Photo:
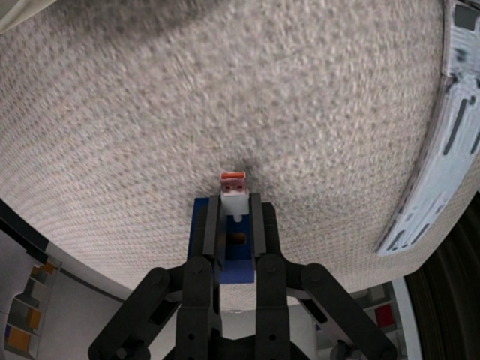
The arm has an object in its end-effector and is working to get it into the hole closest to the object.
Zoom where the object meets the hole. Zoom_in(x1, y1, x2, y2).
zoom_in(170, 150, 290, 270)
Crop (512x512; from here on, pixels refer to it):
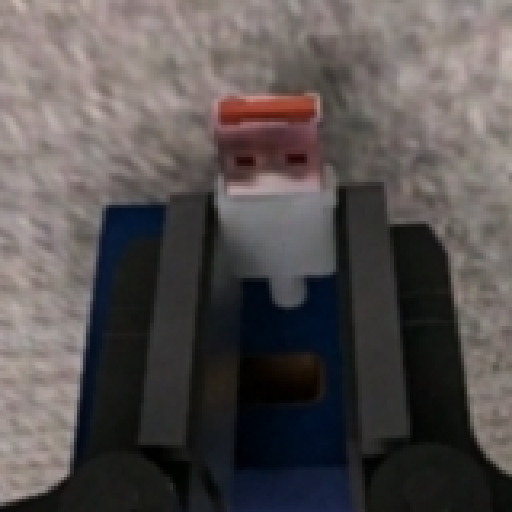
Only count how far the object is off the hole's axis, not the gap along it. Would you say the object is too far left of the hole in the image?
No
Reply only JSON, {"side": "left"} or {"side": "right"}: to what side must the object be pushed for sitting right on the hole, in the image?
{"side": "left"}
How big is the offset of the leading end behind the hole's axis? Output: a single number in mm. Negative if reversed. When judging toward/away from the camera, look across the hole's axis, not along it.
9.6
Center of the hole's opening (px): [264, 379]
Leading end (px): [289, 294]
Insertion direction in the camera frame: [0.05, 0.70, 0.71]
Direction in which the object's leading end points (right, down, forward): [0.06, 0.70, 0.71]
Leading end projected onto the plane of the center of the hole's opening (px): [291, 319]
